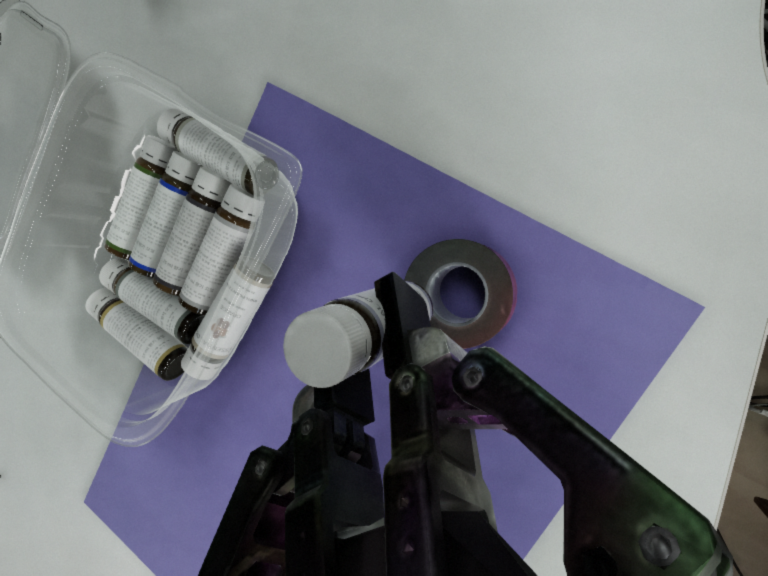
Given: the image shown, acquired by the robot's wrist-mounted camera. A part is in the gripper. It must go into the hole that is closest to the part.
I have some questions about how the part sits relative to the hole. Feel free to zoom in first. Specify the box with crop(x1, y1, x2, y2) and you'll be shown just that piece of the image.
crop(350, 210, 600, 460)
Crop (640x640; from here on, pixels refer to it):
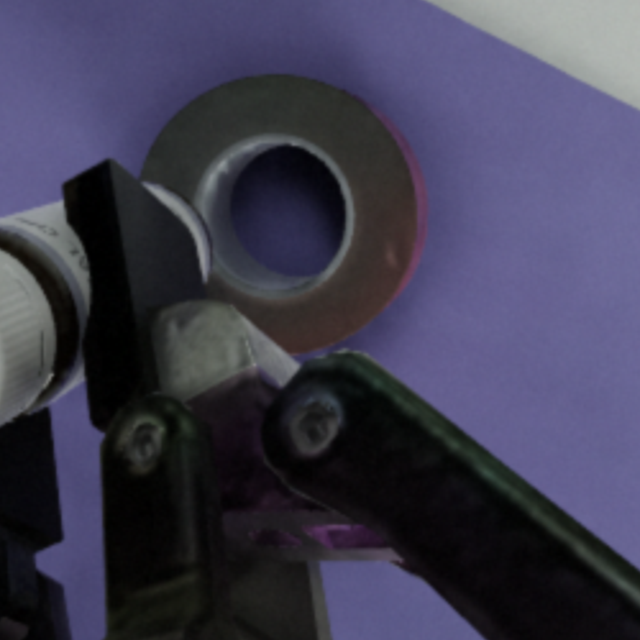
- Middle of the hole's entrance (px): (273, 216)
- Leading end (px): (147, 251)
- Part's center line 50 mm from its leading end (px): (19, 310)
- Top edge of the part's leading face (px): (145, 180)
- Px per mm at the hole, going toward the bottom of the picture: 5.5
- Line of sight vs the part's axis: 21°
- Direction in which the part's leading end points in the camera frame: [0.37, -0.11, 0.92]
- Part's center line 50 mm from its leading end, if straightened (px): (28, 281)
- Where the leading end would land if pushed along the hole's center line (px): (190, 239)
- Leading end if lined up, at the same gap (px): (239, 224)

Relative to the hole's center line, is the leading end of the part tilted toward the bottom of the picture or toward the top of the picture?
Up

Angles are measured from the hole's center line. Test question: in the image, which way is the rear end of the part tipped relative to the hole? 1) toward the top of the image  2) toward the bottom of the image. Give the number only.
2

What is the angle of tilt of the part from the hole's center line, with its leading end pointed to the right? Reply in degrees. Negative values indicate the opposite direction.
1

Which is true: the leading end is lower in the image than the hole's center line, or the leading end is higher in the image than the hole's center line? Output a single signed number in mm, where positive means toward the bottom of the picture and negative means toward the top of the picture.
4.6
